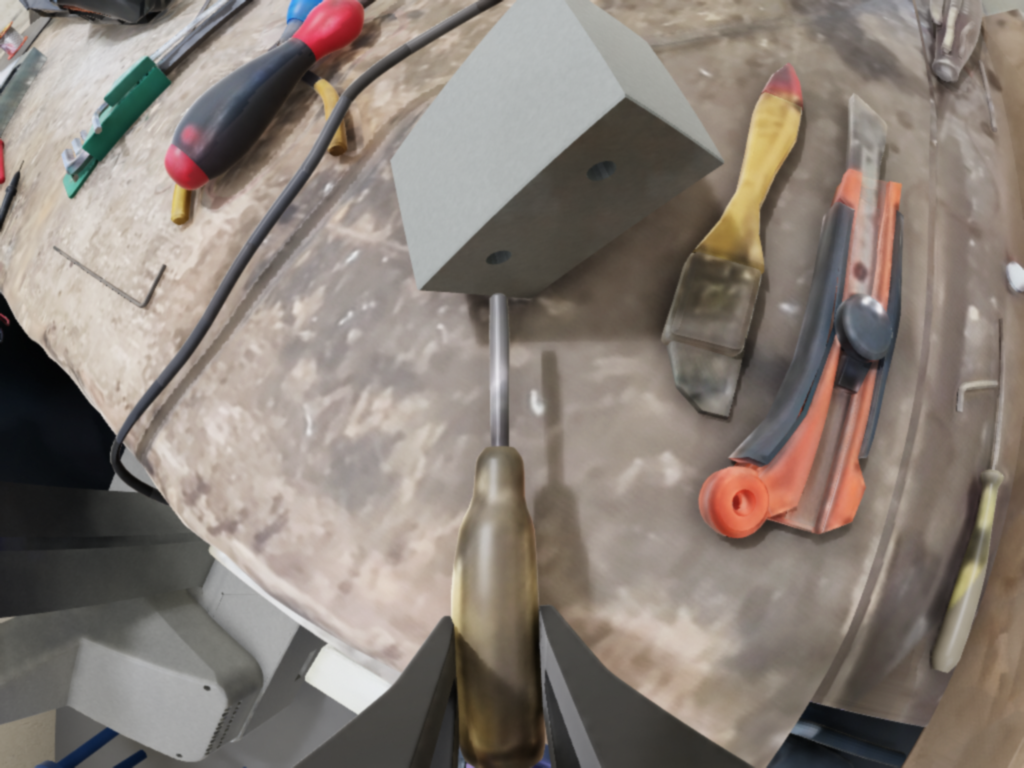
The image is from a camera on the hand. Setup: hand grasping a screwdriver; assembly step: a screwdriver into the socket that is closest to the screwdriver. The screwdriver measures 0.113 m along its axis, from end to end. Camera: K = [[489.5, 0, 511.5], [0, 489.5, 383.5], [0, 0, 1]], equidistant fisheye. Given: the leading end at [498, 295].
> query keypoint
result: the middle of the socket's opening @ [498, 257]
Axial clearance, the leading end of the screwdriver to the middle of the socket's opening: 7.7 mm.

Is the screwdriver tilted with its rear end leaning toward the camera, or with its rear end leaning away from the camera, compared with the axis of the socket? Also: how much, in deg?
3 deg toward
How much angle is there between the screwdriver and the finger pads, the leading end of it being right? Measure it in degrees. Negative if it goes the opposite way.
0
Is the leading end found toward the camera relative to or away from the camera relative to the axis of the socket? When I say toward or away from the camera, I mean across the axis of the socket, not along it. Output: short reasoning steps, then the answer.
Leading end at [498, 295], socket at [498, 257]
Gap along the axis ≈ 7.7 mm
Pushed straight in, it lands at [490, 269]
Its miss has a component of 8.7 px away from the camera
Scale that way ≈ 1.83 px/mm
Offset = 8.7 / 1.83 = 4.8 mm
So: Away
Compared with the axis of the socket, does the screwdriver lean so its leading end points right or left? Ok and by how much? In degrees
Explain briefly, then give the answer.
Leading end at [498, 295]
50 mm back along its center line: [503, 502]
If it were straight, that would be at [556, 494]
The difference has a component of 52.9 px left
At about 4.46 px/mm, that's 52.9 / 4.46 = 11.9 mm
Its rear end leans asin(11.9 / 50) = 14° that way, so its leading end points right
So: 14 deg right
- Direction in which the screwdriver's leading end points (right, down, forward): [-0.03, -0.97, 0.26]
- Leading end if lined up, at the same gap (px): [506, 284]
